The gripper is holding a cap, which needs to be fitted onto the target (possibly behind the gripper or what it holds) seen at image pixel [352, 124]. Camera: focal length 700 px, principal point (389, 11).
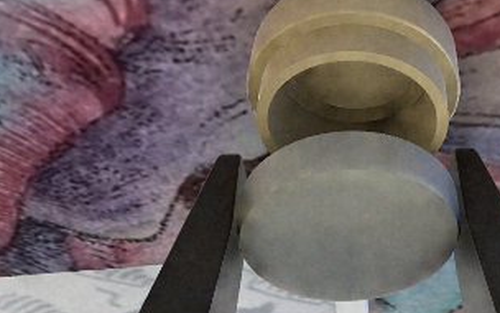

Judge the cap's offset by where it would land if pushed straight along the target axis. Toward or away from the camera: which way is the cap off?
Away from the camera
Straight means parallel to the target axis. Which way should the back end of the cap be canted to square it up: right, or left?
It should be canted left.
